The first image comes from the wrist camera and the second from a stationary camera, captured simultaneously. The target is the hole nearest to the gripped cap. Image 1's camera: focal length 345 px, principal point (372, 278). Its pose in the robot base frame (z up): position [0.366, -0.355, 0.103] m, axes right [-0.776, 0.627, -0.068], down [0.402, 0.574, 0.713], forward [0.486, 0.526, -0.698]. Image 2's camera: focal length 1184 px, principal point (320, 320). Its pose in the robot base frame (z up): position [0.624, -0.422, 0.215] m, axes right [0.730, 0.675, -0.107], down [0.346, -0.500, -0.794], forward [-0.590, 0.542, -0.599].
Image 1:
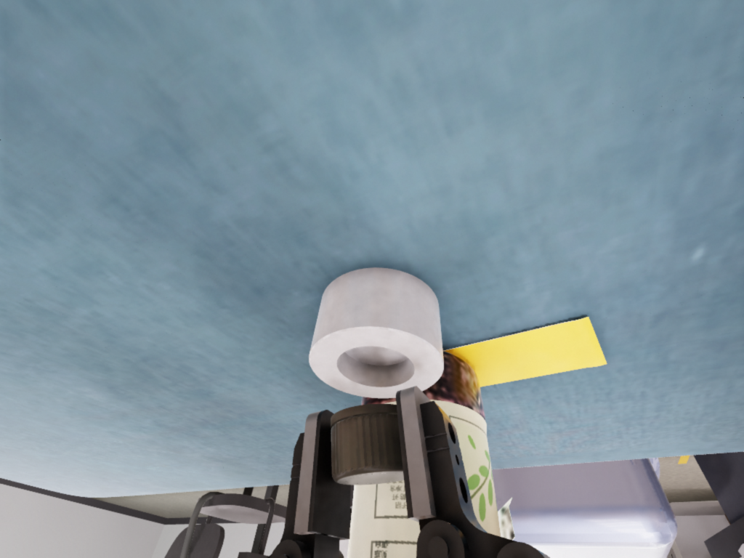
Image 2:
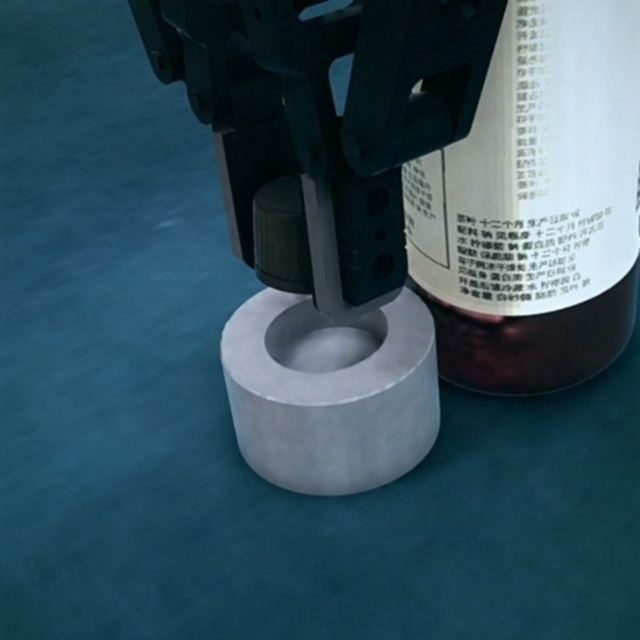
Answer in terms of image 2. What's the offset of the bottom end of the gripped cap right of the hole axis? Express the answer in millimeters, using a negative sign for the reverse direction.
-0.4
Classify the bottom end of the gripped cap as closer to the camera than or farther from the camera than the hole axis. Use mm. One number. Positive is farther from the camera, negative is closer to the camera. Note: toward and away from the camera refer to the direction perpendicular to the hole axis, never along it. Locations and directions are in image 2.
-0.2
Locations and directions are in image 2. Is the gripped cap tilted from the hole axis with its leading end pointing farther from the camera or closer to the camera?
closer
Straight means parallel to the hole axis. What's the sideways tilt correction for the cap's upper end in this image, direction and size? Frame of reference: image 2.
Left, 6°
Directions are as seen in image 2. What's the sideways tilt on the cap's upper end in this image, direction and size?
Right, 6°
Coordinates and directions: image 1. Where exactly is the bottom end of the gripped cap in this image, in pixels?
(371, 417)
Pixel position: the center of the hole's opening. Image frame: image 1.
(375, 368)
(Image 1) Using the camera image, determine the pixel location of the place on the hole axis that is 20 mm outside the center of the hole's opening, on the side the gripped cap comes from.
(372, 416)
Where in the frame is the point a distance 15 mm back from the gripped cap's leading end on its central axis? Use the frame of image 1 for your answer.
(375, 462)
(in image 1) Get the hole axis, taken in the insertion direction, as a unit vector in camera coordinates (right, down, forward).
[0.07, -0.71, 0.70]
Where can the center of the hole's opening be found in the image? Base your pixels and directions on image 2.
(326, 332)
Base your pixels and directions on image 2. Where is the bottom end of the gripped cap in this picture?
(316, 267)
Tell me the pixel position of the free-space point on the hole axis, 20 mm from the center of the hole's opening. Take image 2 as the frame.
(317, 268)
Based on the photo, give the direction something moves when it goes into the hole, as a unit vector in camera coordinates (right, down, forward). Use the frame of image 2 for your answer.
[0.11, 0.79, 0.60]
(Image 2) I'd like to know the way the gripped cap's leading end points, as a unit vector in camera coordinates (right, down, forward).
[0.01, 0.89, 0.46]
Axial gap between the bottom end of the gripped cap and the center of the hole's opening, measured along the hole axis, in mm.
20.4 mm
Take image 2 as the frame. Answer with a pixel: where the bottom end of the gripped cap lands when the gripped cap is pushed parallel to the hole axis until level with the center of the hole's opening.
(324, 332)
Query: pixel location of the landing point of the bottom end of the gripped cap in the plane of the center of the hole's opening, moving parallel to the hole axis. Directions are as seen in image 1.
(375, 367)
